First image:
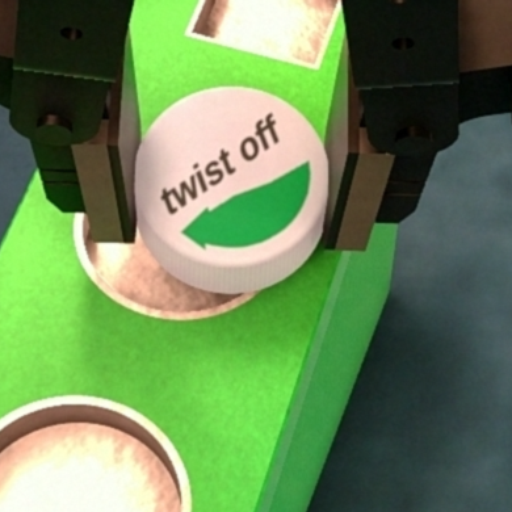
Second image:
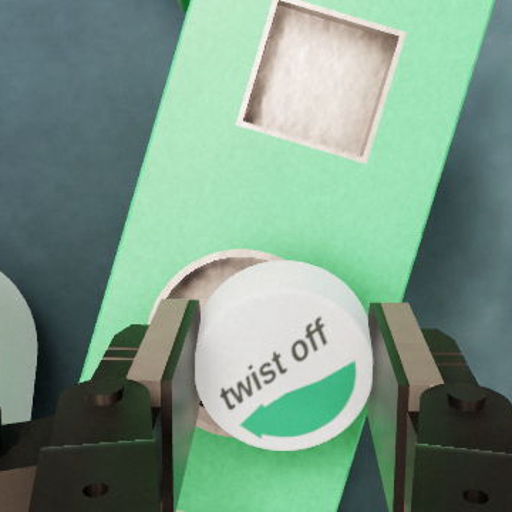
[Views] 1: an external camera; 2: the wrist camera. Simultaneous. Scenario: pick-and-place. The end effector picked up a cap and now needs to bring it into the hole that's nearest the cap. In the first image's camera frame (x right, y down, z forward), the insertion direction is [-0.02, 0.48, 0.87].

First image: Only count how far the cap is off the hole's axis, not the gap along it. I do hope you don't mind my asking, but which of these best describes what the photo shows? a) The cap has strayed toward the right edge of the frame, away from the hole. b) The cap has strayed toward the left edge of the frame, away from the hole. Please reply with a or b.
a
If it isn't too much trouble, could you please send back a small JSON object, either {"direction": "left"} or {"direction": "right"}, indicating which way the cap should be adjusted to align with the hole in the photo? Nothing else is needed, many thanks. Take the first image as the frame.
{"direction": "left"}
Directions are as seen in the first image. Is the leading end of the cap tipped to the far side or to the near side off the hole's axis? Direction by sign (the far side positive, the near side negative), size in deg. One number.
12
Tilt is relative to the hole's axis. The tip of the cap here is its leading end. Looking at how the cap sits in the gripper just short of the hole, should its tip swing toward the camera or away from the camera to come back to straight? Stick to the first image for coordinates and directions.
Its tip should swing 12° toward the camera.
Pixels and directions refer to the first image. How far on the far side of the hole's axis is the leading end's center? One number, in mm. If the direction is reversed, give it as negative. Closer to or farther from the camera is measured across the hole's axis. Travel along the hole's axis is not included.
1.7
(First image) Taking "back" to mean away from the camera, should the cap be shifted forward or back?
forward
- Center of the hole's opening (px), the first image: (181, 225)
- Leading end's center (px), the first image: (230, 202)
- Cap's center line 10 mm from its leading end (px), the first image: (231, 179)
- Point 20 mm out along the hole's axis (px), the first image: (180, 157)
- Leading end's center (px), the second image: (283, 341)
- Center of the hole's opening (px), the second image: (241, 344)
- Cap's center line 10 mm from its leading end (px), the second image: (283, 366)
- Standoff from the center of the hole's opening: 4.9 mm
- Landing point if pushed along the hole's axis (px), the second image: (283, 334)
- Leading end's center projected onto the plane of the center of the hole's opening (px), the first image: (229, 218)
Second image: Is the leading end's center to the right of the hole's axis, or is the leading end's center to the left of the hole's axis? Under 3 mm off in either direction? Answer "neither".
Right
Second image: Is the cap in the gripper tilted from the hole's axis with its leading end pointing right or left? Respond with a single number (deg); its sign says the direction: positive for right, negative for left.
0
